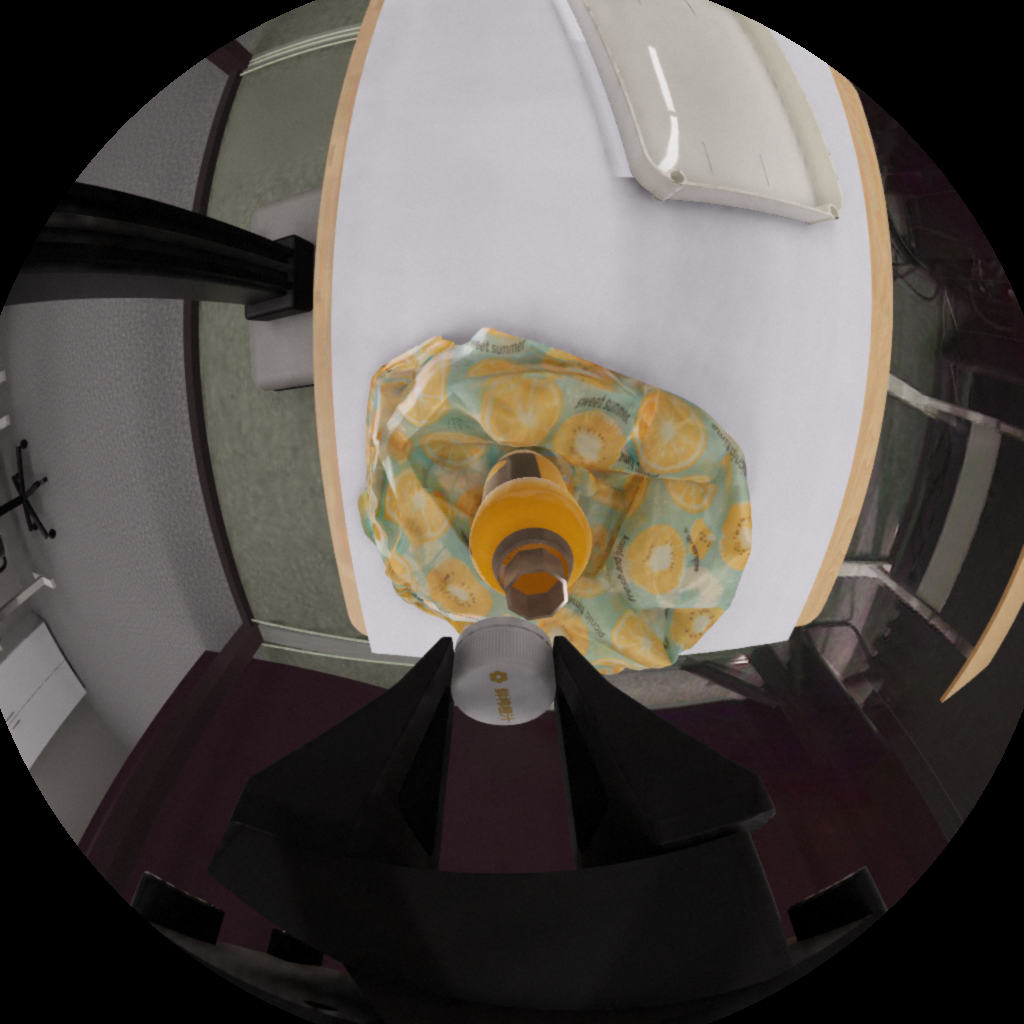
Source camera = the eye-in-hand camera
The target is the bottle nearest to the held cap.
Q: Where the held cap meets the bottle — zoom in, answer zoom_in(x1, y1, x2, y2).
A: zoom_in(410, 530, 640, 760)
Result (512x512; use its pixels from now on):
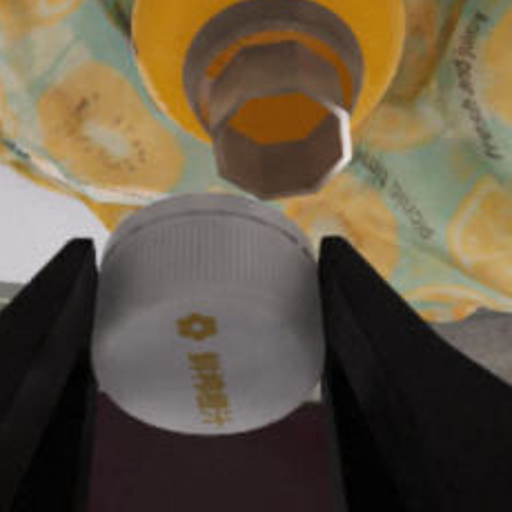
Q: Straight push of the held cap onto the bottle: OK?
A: Not yet. Move the held cap 0.0126 m right and 0.0009 m away from the camera. Then guide it straight on.
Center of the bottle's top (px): (282,145)
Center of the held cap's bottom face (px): (209,272)
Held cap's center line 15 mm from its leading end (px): (207,351)
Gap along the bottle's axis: 0.0321 m
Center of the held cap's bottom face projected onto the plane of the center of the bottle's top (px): (210,145)
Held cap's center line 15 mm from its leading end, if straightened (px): (208,350)
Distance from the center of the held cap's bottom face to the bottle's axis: 0.0126 m
